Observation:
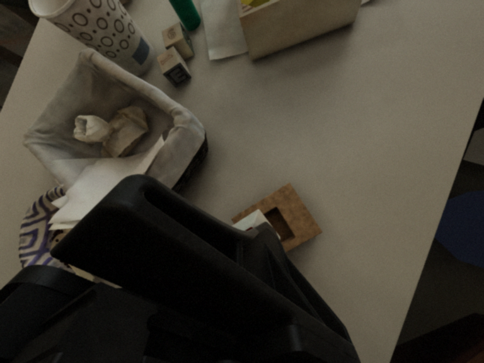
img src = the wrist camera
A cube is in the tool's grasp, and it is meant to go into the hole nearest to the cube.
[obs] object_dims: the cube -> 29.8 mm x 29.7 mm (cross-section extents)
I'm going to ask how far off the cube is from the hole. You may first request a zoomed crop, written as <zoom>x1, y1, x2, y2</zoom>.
<zoom>190, 150, 320, 280</zoom>
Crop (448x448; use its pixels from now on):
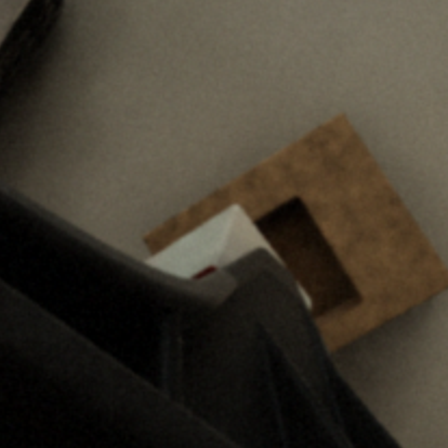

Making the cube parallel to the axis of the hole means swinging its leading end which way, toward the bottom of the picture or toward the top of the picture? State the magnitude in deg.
Can't tell exactly from this view: probably between 11° down and 41° down. I'd look again from closer, or from another side.

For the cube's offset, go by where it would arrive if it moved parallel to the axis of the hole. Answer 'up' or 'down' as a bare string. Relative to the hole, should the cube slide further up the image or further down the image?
down

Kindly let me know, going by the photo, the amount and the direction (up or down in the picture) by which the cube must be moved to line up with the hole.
Down, 3 mm

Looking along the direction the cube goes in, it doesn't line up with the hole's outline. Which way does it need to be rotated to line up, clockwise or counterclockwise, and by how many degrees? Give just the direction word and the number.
clockwise 2
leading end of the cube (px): (225, 282)
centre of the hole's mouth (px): (278, 276)
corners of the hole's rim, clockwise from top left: (198, 253), (297, 193), (365, 301), (259, 361)
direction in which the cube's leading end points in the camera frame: [0.23, -0.23, 0.94]
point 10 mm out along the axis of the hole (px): (275, 281)

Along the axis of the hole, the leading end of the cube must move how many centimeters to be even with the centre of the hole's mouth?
Unclear from nearly end-on: probably 2.9 to 4.9 cm. A side view would settle it.
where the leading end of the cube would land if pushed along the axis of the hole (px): (248, 264)
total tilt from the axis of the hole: 20°
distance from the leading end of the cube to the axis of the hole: 1.0 cm
